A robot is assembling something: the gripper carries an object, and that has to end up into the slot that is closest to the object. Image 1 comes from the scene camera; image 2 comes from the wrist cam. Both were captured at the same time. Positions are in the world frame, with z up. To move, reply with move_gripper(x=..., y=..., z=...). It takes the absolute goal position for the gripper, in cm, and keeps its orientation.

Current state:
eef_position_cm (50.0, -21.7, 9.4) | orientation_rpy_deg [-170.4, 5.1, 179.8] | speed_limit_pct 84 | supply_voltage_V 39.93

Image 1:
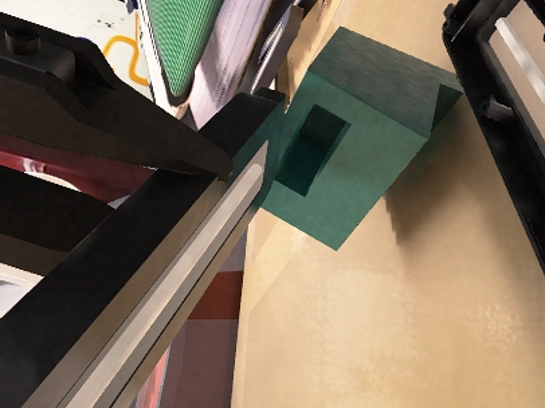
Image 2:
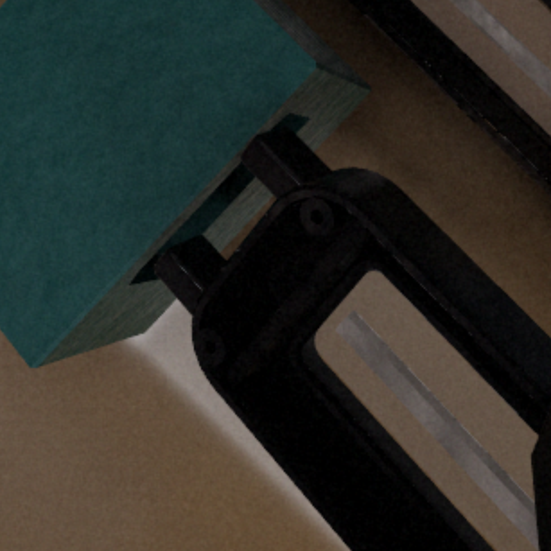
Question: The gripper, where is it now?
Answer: (50.0, -21.7, 9.4)

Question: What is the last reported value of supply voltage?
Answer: 39.93 V
